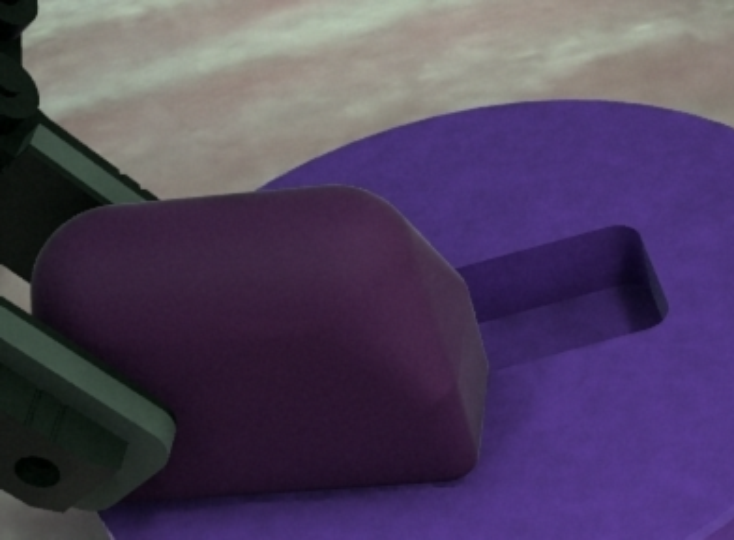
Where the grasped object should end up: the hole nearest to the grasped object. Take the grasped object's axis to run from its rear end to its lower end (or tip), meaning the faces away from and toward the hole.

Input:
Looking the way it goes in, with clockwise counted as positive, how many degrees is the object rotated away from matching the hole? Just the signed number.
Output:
+14
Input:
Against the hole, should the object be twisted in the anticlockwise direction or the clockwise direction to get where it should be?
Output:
anticlockwise
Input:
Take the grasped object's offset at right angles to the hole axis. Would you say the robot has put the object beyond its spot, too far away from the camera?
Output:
No
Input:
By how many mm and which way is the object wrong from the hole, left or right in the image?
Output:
32 mm left
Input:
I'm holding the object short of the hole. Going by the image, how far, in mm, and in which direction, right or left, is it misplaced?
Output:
32 mm, left
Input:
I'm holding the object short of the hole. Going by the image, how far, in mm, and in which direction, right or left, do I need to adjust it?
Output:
32 mm, right
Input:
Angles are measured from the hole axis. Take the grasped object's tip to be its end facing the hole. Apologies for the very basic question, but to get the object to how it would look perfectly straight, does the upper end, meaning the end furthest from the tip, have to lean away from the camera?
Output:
Yes
